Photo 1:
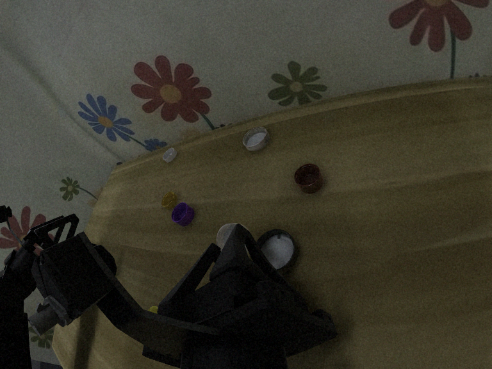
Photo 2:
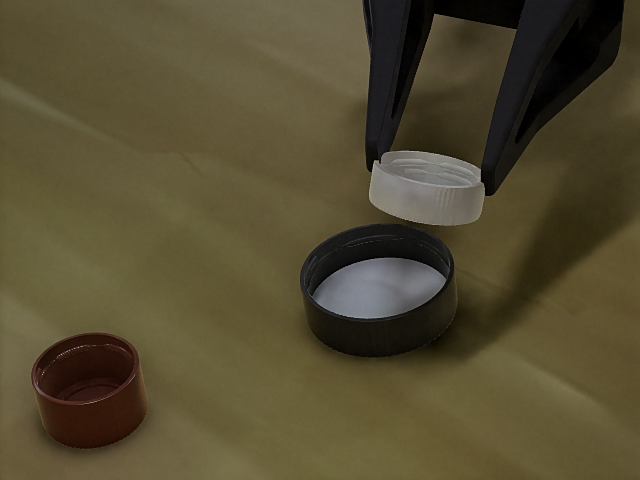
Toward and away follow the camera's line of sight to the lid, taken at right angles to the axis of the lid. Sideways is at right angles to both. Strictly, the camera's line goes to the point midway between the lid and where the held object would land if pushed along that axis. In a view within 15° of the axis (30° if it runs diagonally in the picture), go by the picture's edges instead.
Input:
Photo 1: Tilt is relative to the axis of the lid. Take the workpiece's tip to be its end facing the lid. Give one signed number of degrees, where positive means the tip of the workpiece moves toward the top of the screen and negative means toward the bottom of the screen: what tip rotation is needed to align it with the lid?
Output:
-19

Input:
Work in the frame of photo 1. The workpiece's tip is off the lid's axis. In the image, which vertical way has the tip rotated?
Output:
Up

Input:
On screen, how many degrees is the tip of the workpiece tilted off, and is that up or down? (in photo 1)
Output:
19°, up

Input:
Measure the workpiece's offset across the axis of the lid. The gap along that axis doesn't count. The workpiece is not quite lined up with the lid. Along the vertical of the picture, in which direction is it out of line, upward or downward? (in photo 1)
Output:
Downward

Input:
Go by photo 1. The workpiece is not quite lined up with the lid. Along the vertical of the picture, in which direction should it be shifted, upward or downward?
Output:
Upward

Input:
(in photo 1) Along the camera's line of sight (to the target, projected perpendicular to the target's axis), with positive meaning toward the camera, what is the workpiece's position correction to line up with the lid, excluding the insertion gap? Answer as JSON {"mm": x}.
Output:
{"mm": 17.9}

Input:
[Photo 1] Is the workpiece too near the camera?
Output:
No

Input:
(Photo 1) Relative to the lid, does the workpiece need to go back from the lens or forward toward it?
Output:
Forward toward the lens, 17.9 mm.

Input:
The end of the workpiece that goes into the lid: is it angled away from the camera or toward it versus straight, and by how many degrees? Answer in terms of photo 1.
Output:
Away from the camera, 16°
